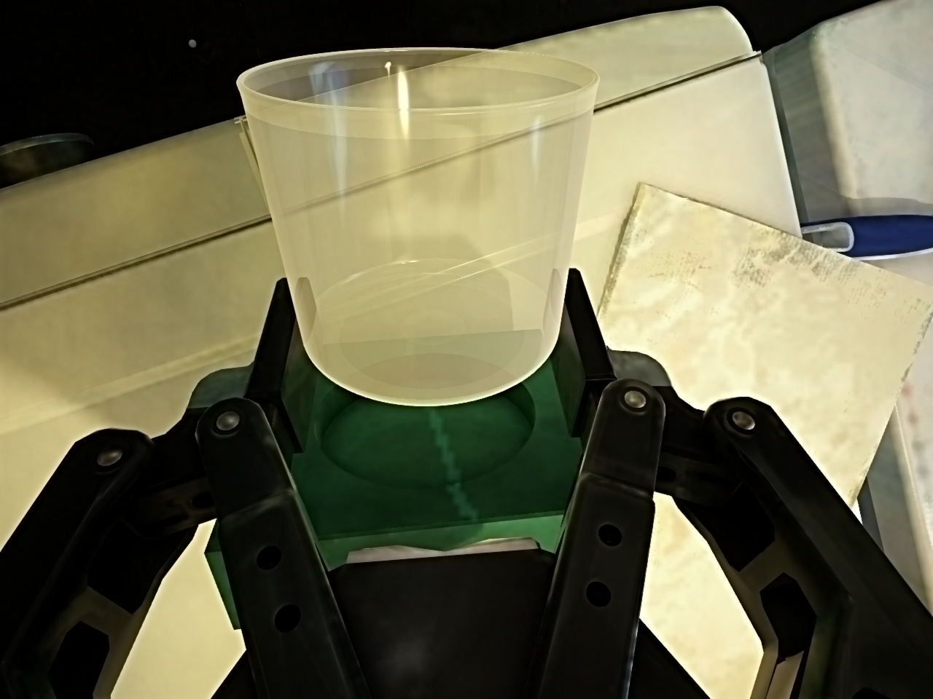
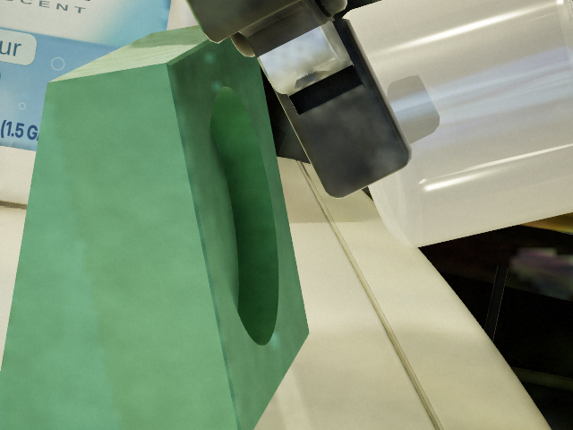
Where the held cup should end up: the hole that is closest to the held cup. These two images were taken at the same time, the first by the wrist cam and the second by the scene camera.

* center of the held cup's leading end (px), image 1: (432, 329)
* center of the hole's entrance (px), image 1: (425, 408)
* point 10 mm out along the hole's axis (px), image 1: (424, 381)
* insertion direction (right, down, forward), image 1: [0.01, 0.87, 0.50]
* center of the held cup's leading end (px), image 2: (371, 132)
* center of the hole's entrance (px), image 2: (246, 215)
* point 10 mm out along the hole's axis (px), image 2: (283, 210)
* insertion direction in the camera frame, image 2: [-0.97, 0.14, 0.20]
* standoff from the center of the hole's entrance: 0.0364 m
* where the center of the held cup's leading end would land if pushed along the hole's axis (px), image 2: (231, 154)
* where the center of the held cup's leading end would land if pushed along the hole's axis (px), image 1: (438, 442)
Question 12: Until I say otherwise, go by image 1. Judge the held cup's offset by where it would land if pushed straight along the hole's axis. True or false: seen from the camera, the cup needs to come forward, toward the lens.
False
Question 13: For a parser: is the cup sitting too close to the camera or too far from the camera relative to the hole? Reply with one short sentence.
It is too close to the camera.
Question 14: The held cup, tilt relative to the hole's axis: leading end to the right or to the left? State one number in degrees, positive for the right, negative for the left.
-0.4
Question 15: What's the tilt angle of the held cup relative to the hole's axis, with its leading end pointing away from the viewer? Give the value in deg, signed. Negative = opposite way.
6.2
